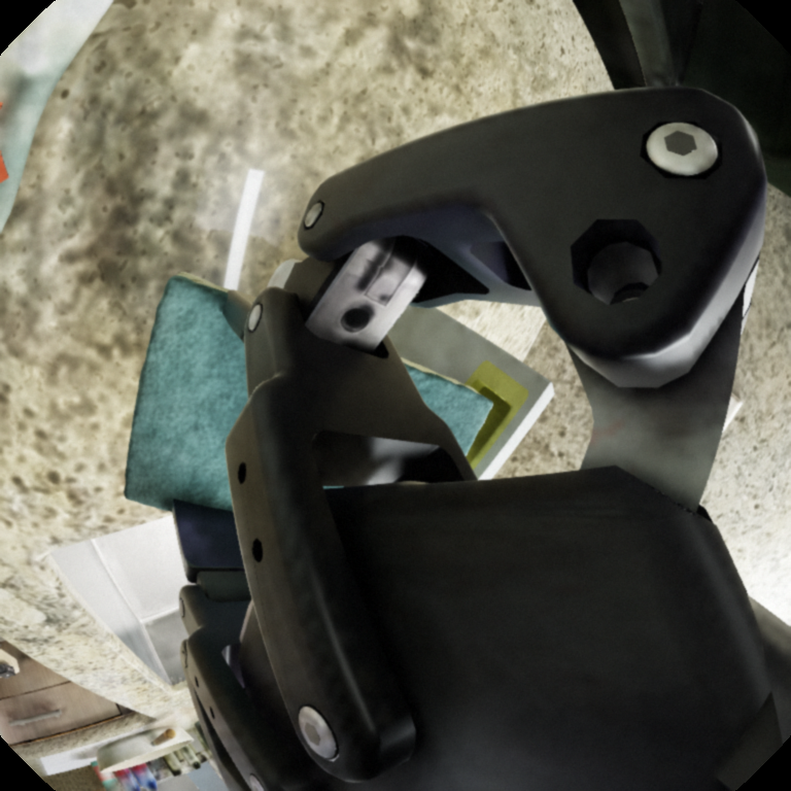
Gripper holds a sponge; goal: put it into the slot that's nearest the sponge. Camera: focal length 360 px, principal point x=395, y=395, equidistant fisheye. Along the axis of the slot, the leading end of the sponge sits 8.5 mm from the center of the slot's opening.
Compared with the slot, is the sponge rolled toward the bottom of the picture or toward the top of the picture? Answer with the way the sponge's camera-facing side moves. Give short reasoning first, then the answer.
Across its leading end, its midline runs from x=409, y=540 to x=482, y=393
Matched to the slot, that would run from x=405, y=533 to x=489, y=398
So it's rolled about 8° toward the top of the picture
Answer: Up
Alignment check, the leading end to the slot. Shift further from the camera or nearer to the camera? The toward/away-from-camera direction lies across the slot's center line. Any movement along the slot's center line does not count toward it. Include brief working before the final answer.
Leading end at x=444, y=472, slot at x=440, y=458
Gap along the axis ≈ 8.5 mm
Pushed straight in, it lands at x=451, y=472
Its miss has a component of 11.6 px nearer to the camera
Scale that way ≈ 2.18 px/mm
Offset = 11.6 / 2.18 = 5.3 mm
Answer: Further
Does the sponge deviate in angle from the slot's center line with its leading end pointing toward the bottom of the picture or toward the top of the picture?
Down
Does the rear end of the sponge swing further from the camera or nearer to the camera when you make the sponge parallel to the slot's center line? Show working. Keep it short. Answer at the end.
If it were straight, the sponge would be seen about 20° from end-on
It's seen about 52° from end-on
Its rear end leans 52 - 20 = 32° further from the camera, so its leading end points nearer to the camera
Answer: Nearer
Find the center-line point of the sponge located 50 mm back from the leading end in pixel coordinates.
x=331, y=443
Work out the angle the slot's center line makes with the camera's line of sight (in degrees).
20°
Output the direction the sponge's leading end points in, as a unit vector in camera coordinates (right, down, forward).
[0.84, 0.30, 0.46]
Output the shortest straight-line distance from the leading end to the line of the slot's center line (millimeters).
7.6 mm
